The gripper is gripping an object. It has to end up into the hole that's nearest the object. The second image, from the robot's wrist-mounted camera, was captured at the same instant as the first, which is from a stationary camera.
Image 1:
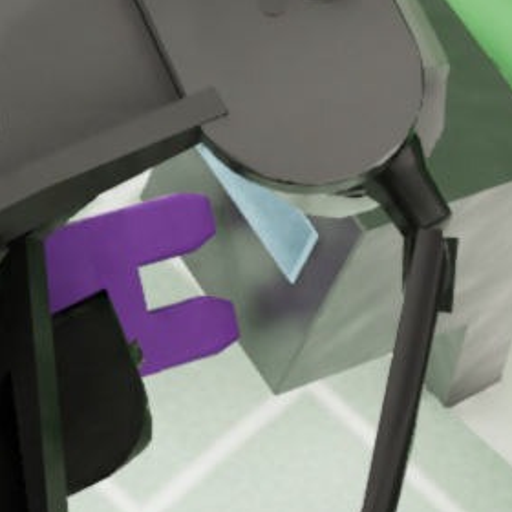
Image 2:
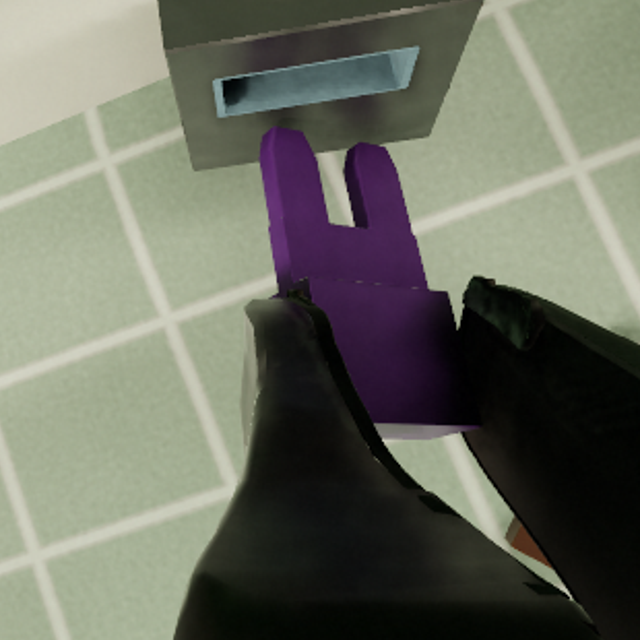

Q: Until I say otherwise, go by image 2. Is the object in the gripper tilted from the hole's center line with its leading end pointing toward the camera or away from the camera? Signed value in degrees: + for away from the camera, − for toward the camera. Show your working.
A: Leading end at (324, 139)
30 mm back along its center line: (360, 314)
If it were straight, that would be at (362, 317)
The difference has a component of 2.8 px toward the camera
At about 1.36 px/mm, that's 2.8 / 1.36 = 2.1 mm
Its tail end leans asin(2.1 / 30) = 4° that way, so its leading end points away from the camera
=> 4
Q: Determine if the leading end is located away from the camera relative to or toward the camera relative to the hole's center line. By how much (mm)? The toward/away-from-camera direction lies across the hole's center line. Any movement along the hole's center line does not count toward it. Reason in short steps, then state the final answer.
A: Image 2: leading end at (324, 139), hole at (312, 84)
Image 1: leading end at (220, 267), hole at (255, 189)
Let g be the gap along the axis, d the offset away from image 2's camera, and s the offset to the right in image 2
s ≈ 0.1 mm
In image 2 it looks 9.4 mm out along the axis: 0.89 g + 0.45 d = 9.4
In image 1 it looks 9.9 mm across the axis (down is positive): 0.59 d + 0.81 s = 9.9
Solving: g = 2.1 mm, d = 16.6 mm
=> 16.6 mm away
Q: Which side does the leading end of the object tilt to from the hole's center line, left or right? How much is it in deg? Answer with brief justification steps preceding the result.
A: Leading end at (324, 139)
30 mm back along its center line: (360, 314)
If it were straight, that would be at (362, 317)
The difference has a component of 0.9 px left
At about 6.92 px/mm, that's 0.9 / 6.92 = 0.1 mm
Its tail end leans asin(0.1 / 30) = 0° that way
=> 0°
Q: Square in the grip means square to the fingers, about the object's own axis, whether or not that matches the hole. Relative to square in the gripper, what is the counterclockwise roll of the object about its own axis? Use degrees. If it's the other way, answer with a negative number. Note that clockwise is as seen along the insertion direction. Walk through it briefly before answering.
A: Across its leading end, its midline runs from (264, 128) to (381, 149)
Square in the fingers, that would run from (253, 141) to (395, 137)
So it's rolled about 21° clockwise
=> -21
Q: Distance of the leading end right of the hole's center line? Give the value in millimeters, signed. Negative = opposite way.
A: 0.1
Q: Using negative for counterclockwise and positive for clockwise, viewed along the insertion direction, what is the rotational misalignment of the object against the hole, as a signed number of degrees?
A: +35°
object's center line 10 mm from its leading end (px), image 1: (169, 281)
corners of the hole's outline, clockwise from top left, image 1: (221, 101), (313, 231), (289, 276), (199, 148)
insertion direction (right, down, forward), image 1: [0.78, -0.28, 0.56]
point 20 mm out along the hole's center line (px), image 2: (338, 208)
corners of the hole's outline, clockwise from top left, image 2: (221, 80), (410, 49), (399, 87), (225, 115)
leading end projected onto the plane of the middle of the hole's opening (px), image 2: (322, 128)
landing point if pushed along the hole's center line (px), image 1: (230, 263)
